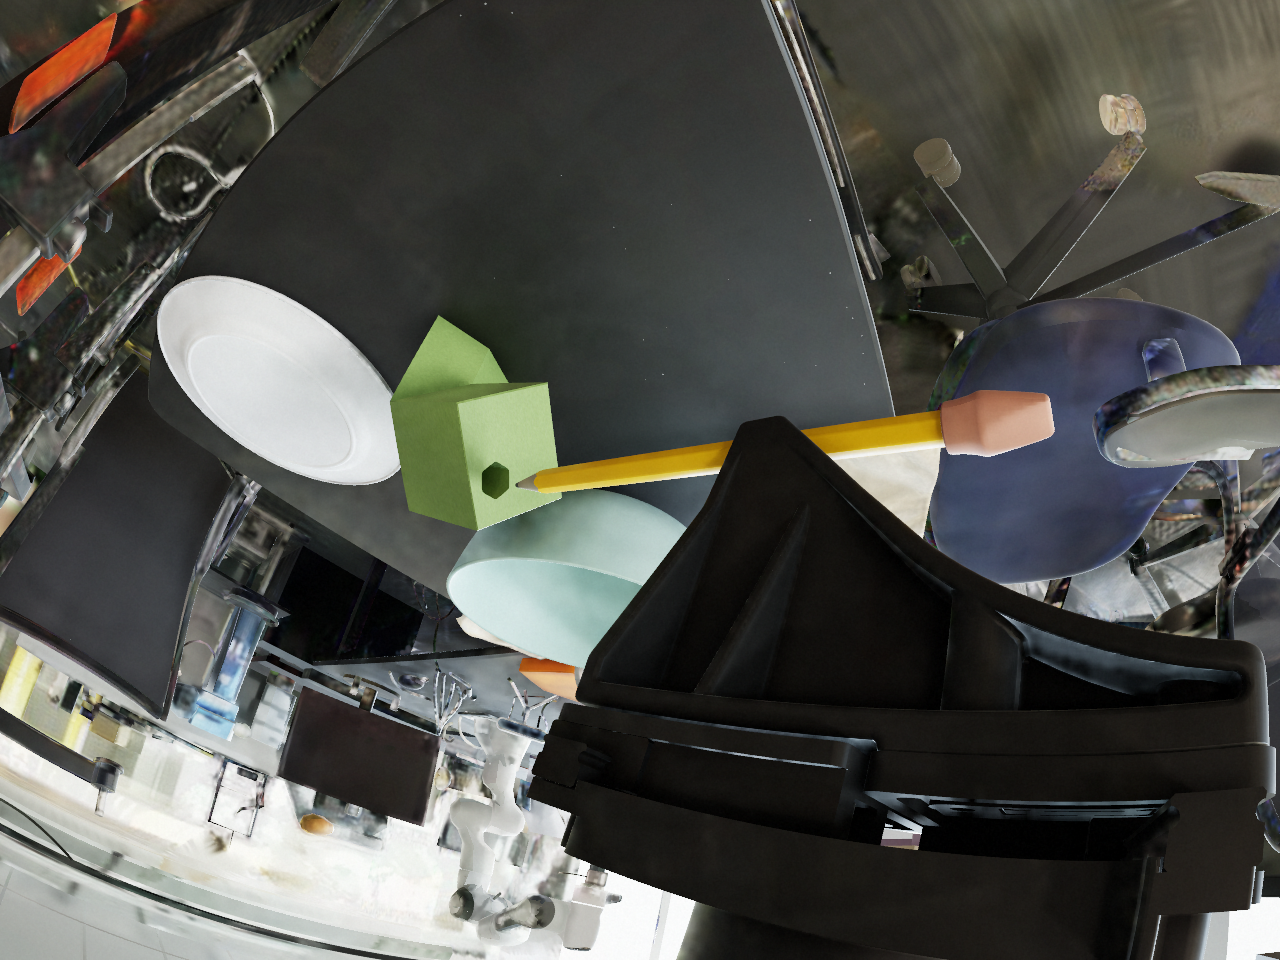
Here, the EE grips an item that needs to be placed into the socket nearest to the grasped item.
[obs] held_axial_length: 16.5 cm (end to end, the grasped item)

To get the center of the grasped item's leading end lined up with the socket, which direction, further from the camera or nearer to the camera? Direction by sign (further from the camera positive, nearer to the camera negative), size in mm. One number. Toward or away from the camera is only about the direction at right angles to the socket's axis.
1.7
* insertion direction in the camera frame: [-0.76, -0.10, 0.64]

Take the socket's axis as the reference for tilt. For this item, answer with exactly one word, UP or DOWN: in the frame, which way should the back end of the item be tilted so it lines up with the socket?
DOWN

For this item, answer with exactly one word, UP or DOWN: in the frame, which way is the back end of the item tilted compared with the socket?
UP

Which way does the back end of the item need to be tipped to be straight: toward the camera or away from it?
The back end needs to be tipped away from the camera.

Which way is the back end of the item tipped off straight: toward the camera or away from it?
The back end is tipped toward the camera.
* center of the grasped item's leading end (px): (516, 485)
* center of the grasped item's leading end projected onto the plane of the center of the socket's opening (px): (491, 480)
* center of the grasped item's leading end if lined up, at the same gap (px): (520, 484)
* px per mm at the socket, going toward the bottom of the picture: 2.7
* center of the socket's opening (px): (495, 480)
